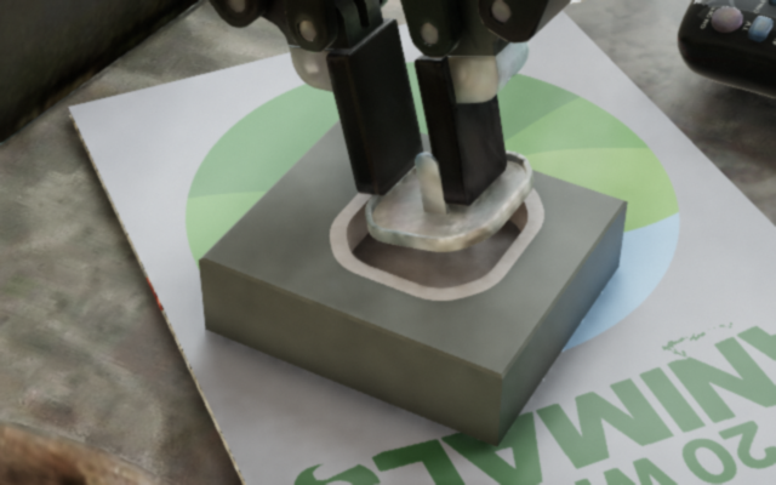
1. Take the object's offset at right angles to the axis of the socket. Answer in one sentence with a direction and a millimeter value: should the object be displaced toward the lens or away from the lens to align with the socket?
It should be displaced 2.2 mm toward the lens.

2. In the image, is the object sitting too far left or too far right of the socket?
Right

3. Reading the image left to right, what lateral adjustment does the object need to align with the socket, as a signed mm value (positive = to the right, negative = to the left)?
-2.9 mm

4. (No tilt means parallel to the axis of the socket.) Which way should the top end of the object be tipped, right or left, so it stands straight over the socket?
It should be tipped right.

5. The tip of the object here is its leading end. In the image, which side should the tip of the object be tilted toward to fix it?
Left

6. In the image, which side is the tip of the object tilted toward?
Right

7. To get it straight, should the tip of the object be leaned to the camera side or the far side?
Lean it 7° to the far side.
